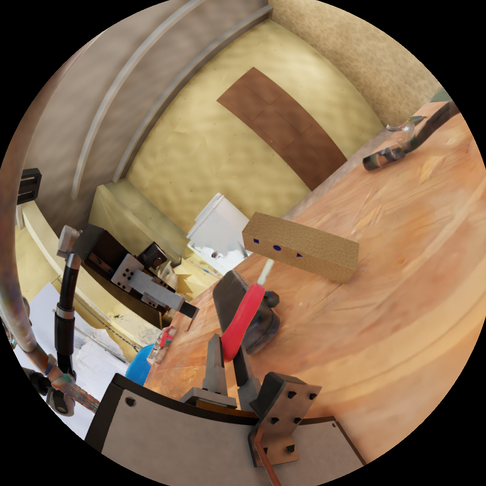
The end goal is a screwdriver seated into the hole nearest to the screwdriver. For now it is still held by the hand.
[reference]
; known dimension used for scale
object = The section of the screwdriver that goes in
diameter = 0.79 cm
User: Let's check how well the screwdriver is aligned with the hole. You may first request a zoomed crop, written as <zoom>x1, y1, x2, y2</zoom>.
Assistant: <zoom>220, 220, 320, 320</zoom>
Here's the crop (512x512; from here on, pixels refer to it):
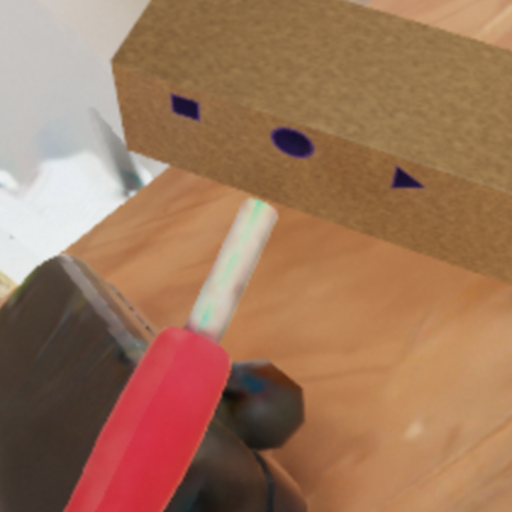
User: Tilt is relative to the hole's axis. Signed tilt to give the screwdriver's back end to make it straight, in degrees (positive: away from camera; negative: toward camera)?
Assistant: -8°
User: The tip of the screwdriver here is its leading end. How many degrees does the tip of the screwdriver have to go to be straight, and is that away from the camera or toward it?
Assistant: 8°, away from the camera
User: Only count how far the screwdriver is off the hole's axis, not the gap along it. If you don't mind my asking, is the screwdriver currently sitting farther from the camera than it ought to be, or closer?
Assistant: closer
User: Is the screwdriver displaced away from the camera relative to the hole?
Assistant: No
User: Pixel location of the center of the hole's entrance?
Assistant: (292, 142)
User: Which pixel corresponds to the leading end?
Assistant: (261, 207)
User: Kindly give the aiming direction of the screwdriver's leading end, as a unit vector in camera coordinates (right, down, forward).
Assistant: [0.45, -0.80, 0.39]
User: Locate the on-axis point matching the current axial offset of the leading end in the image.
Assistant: (257, 215)
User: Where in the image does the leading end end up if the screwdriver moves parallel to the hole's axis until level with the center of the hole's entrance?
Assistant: (296, 134)
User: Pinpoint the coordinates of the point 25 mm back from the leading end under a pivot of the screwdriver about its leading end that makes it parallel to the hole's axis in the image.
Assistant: (210, 309)
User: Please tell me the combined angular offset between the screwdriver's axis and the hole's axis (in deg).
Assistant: 8
